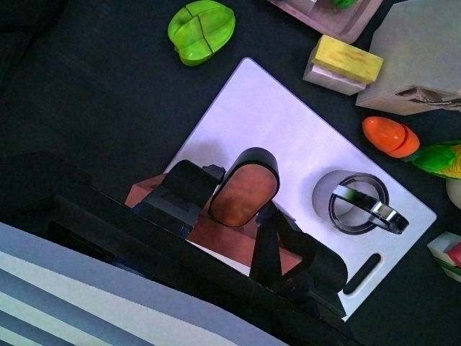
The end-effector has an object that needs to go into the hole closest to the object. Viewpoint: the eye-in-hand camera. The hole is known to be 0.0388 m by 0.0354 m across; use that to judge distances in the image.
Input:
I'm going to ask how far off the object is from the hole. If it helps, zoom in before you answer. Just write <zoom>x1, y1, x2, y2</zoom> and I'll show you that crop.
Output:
<zoom>170, 120, 300, 250</zoom>
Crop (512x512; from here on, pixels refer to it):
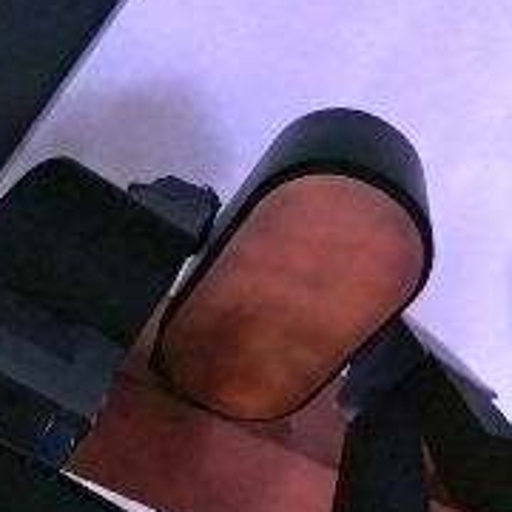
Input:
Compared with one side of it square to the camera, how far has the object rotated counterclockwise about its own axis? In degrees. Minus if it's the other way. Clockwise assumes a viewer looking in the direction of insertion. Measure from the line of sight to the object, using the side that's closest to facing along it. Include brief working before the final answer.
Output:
Across its leading end, its midline runs from (188, 342) to (241, 375)
Square to the camera, that would run from (191, 337) to (238, 379)
So it's rolled about 14° counterclockwise
So: 14
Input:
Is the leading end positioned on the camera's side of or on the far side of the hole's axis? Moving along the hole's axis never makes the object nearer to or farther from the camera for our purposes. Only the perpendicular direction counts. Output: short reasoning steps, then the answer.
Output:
Leading end at (214, 358), hole at (220, 374)
Gap along the axis ≈ 6.7 mm
Pushed straight in, it lands at (202, 382)
Its miss has a component of 14.8 px towards the camera
Scale that way ≈ 1.38 px/mm
Offset = 14.8 / 1.38 = 10.7 mm
So: Camera's side
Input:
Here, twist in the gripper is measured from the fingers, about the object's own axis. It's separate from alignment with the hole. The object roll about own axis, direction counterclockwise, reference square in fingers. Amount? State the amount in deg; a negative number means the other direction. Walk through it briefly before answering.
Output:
Across its leading end, its midline runs from (188, 342) to (241, 375)
Square in the fingers, that would run from (188, 342) to (241, 374)
So it's rolled about 1° clockwise
So: -1
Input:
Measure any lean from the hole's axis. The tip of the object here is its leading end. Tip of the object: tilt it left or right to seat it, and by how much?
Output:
Right by 10°
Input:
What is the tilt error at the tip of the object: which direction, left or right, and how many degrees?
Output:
Left, 10°
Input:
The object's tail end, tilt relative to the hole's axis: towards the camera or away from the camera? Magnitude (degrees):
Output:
Towards, 23 degrees
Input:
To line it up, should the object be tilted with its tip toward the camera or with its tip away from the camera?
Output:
Tilt it 23° with its tip toward the camera.
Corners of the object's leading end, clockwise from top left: (205, 303), (253, 333), (226, 425), (167, 389)
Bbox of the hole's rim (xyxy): [146, 322, 293, 437]
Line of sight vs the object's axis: 49 degrees
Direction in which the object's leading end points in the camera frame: [-0.51, 0.71, 0.48]
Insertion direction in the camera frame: [-0.45, 0.89, 0.09]
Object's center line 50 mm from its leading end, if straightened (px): (308, 178)
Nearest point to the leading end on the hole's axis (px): (231, 352)
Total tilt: 25 degrees
